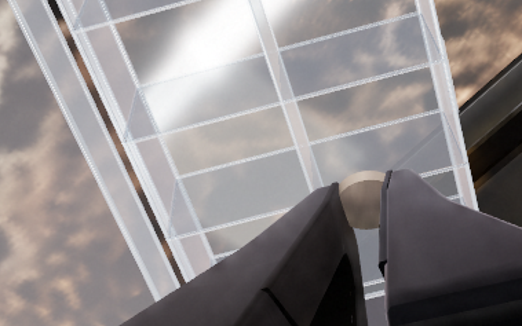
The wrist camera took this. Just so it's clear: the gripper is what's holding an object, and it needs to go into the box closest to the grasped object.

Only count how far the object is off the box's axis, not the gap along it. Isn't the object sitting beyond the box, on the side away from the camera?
Yes
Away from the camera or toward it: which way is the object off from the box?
away
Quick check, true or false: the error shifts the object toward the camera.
False
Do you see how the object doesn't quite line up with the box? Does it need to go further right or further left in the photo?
It needs to go further right.
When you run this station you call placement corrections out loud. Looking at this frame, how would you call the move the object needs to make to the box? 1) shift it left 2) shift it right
2
